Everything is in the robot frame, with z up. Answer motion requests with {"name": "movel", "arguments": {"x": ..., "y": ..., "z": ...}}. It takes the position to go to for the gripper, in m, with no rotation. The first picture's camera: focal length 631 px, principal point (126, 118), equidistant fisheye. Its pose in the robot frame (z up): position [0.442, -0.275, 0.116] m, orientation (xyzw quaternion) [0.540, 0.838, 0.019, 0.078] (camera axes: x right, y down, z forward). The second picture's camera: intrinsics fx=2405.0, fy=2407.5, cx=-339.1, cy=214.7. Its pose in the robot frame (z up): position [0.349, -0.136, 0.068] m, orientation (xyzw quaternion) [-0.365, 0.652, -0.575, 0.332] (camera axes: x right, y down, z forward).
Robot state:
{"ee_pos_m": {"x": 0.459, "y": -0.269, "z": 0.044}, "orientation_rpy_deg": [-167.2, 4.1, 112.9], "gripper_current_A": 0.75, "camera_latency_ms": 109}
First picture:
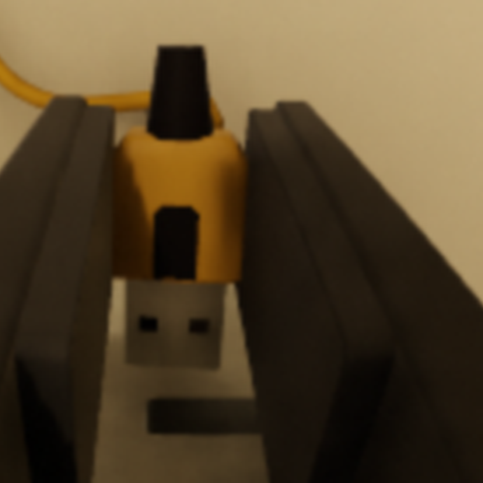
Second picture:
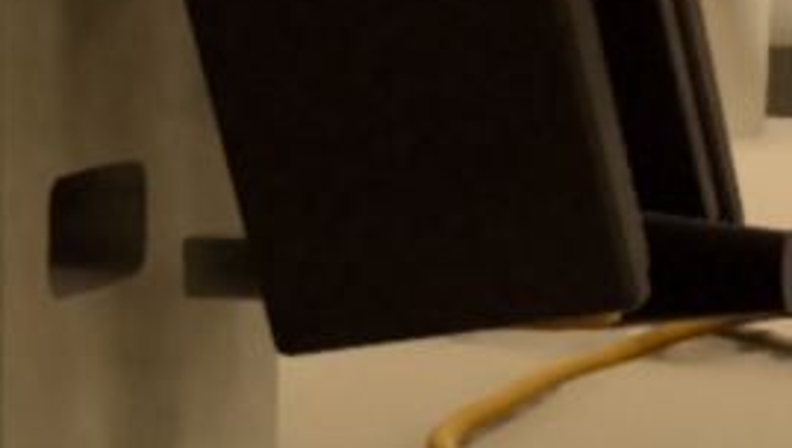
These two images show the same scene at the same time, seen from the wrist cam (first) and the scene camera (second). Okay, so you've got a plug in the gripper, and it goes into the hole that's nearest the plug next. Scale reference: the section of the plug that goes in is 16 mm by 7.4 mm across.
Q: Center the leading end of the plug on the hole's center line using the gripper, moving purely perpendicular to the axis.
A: {"name": "movel", "arguments": {"x": 0.457, "y": -0.264, "z": 0.047}}

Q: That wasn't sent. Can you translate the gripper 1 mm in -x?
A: {"name": "movel", "arguments": {"x": 0.458, "y": -0.269, "z": 0.044}}
